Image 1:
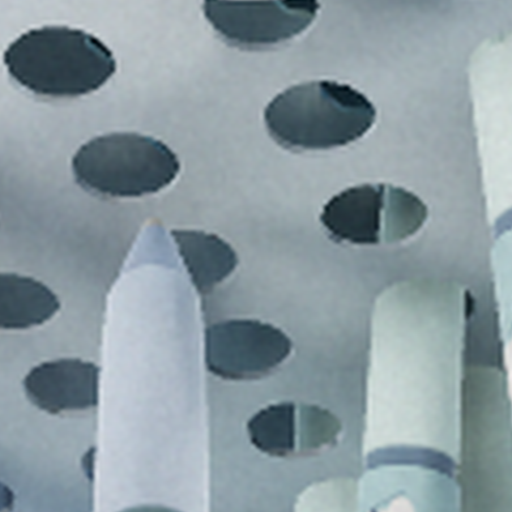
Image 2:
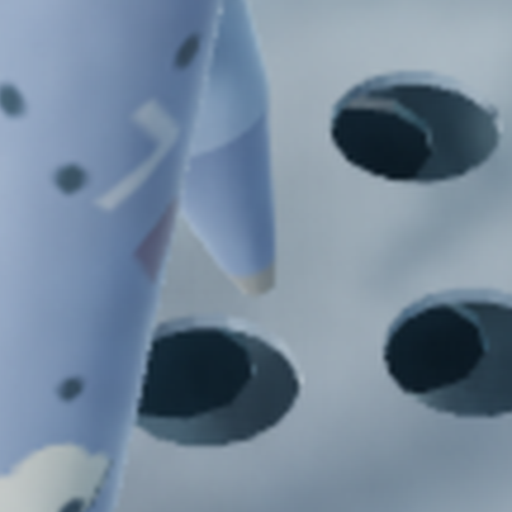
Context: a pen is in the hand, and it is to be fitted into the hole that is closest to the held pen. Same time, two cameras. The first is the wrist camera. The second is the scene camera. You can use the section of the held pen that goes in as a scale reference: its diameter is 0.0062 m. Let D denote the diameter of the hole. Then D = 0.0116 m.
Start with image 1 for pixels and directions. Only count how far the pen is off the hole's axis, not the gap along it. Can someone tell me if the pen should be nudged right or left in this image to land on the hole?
It should be nudged left.
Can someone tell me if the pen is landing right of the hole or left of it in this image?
It's landing right of it.
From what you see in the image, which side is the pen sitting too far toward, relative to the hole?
The right
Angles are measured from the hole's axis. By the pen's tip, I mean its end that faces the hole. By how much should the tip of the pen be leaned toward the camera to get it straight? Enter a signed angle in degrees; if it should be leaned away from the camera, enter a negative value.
16°
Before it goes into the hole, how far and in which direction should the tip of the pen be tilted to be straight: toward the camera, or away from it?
16° toward the camera
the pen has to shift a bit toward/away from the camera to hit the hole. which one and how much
toward, 3 mm
